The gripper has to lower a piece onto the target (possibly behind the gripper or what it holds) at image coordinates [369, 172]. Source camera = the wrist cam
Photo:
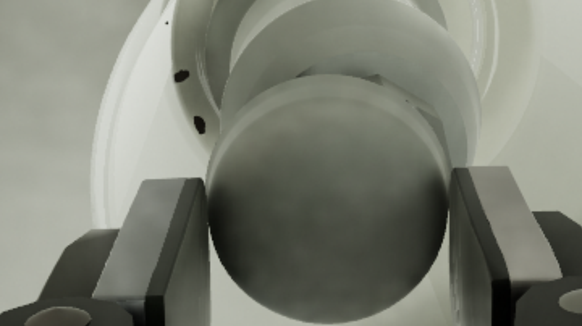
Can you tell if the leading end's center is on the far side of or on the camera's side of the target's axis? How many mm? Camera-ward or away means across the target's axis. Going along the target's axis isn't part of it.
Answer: 5 mm to the camera's side
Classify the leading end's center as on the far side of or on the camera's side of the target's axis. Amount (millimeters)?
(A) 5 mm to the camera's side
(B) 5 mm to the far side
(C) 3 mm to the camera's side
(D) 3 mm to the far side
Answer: A
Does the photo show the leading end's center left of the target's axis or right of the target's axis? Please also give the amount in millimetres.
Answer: 6 mm left
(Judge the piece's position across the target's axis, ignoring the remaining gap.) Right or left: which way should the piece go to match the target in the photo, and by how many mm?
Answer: Right, 6 mm
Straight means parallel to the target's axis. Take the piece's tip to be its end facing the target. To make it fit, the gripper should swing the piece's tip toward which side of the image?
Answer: Left
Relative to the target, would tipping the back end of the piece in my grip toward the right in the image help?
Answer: Yes
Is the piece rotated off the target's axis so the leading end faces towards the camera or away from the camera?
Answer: away
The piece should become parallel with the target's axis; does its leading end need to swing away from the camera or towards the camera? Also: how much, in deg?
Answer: 2° towards
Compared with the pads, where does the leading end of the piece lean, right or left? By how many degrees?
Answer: 0°
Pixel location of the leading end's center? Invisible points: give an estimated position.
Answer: [328, 193]
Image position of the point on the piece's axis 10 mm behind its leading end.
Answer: [328, 221]
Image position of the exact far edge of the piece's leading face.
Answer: [361, 301]
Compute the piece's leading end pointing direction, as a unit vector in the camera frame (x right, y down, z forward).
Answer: [-0.05, -0.26, 0.96]
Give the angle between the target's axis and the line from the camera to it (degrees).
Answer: 20
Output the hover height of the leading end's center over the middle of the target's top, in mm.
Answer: 17
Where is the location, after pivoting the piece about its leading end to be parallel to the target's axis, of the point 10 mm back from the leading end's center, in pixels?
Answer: [335, 222]
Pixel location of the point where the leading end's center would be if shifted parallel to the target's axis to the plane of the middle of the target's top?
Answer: [317, 149]
